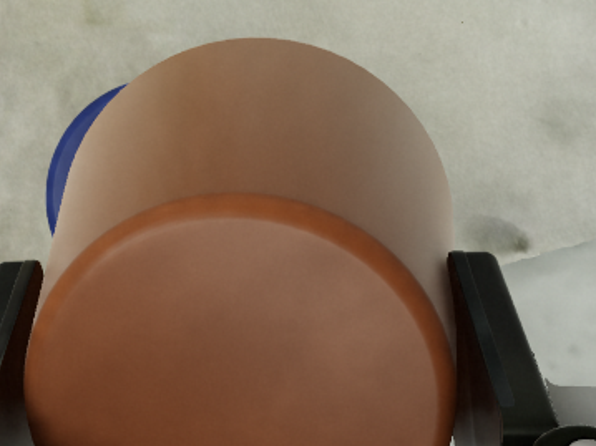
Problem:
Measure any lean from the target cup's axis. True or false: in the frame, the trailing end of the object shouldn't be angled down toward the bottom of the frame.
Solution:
True

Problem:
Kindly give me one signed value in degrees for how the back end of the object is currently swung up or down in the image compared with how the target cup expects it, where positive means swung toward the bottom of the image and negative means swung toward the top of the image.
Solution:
+17°

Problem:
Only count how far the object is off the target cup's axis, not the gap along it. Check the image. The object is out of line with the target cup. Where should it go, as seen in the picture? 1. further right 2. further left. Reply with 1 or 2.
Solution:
2

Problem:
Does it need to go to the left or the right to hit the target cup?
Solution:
left

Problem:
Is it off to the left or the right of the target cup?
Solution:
right

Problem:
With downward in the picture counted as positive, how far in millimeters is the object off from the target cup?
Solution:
+9.2 mm

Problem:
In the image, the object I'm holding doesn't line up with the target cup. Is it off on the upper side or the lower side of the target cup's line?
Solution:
lower
